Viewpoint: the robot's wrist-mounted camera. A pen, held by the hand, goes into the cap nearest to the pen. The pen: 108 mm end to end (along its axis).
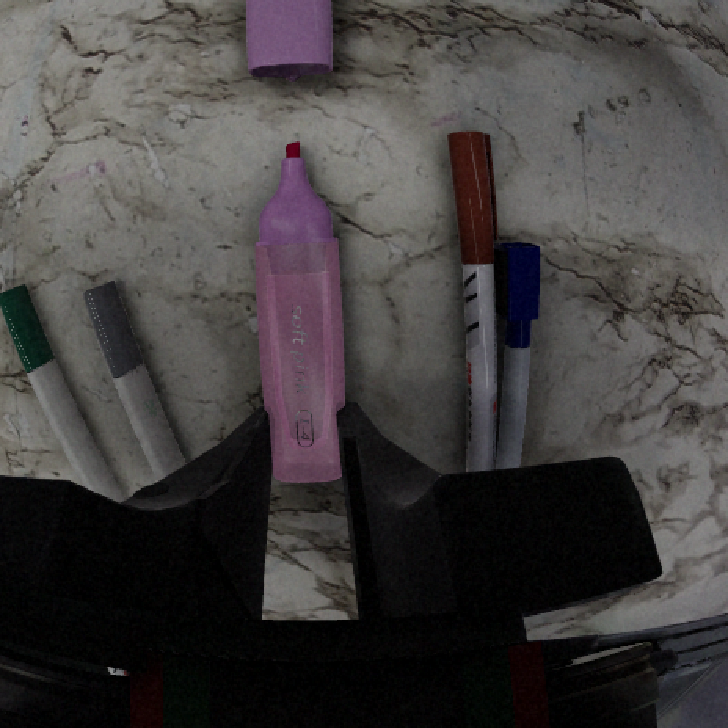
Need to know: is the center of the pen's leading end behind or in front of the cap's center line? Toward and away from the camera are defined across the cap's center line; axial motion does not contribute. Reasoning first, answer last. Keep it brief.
Leading end at (292, 141), cap at (290, 70)
Gap along the axis ≈ 21.1 mm
Pushed straight in, it lands at (290, 75)
Its miss has a component of 5.2 px away from the viewer
Scale that way ≈ 0.82 px/mm
Offset = 5.2 / 0.82 = 6.3 mm
Answer: Behind
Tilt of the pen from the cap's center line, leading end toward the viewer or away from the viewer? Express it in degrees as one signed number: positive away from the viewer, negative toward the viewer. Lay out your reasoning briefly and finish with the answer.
Leading end at (292, 141)
50 mm back along its center line: (299, 304)
If it were straight, that would be at (299, 300)
The difference has a component of 5.0 px toward the viewer
At about 0.81 px/mm, that's 5.0 / 0.81 = 6.2 mm
Its tail end leans asin(6.2 / 50) = 7° that way, so its leading end points away from the viewer
Answer: 7
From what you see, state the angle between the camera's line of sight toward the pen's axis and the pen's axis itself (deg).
77°
